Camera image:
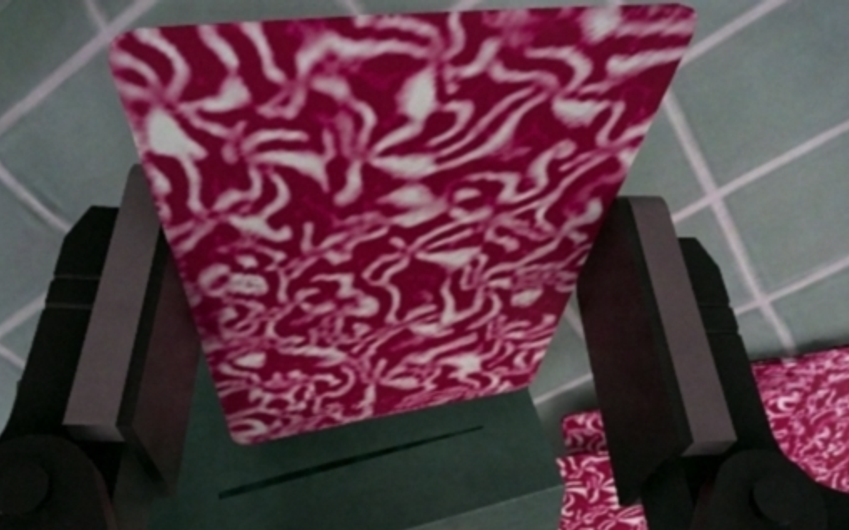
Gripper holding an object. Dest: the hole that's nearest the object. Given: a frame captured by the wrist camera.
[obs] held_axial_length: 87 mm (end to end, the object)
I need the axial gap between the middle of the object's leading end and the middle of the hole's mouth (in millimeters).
21 mm
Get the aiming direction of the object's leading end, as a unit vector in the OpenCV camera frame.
[-0.12, 0.51, 0.85]
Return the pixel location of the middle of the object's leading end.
[389, 414]
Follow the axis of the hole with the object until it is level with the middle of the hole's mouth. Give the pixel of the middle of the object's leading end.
[401, 463]
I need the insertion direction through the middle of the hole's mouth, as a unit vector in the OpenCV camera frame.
[0.05, 0.57, 0.82]
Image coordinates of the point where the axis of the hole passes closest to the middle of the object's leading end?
[334, 410]
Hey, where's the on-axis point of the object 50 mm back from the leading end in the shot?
[404, 255]
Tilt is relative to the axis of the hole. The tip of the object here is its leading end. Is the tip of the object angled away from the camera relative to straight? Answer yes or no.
yes
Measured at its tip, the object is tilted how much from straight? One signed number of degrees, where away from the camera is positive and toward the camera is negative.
+6.6°
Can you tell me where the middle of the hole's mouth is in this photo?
[353, 459]
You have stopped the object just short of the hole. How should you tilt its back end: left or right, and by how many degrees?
Left, 7.9°
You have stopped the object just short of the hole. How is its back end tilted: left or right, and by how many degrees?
Right, 7.9°
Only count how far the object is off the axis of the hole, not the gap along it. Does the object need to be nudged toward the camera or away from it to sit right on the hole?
Away from it
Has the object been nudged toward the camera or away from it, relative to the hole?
Toward it
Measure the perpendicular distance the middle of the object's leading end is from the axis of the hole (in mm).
10 mm
